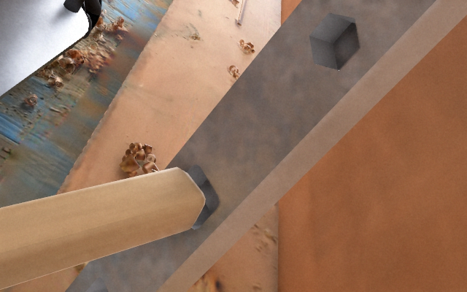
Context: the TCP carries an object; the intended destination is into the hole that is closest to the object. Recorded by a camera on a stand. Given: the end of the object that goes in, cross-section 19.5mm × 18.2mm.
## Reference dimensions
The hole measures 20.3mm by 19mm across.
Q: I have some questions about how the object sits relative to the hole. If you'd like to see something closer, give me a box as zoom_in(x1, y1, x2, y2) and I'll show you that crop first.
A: zoom_in(40, 42, 290, 292)
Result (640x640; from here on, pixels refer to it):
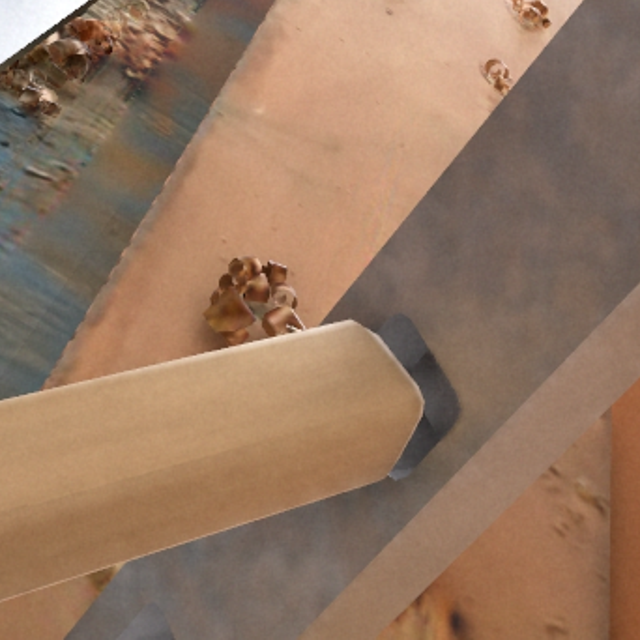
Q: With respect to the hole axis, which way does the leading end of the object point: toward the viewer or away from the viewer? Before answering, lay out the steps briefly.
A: If it were straight, the object would be seen about 45° from end-on
It's seen about 53° from end-on
Its rear end leans 53 - 45 = 8° away from the viewer, so its leading end points toward the viewer
Answer: toward
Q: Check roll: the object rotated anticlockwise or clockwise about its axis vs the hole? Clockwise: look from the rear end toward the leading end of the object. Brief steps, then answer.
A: Across its leading end, its midline runs from (348, 353) to (414, 440)
Matched to the hole, that would run from (351, 349) to (411, 444)
So it's rolled about 6° anticlockwise
Answer: anticlockwise
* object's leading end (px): (380, 396)
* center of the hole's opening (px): (398, 396)
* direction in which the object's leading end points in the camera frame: [0.72, -0.15, 0.68]
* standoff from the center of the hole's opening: 3.7 mm
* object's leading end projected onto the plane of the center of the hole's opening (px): (398, 394)
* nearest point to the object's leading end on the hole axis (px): (380, 397)
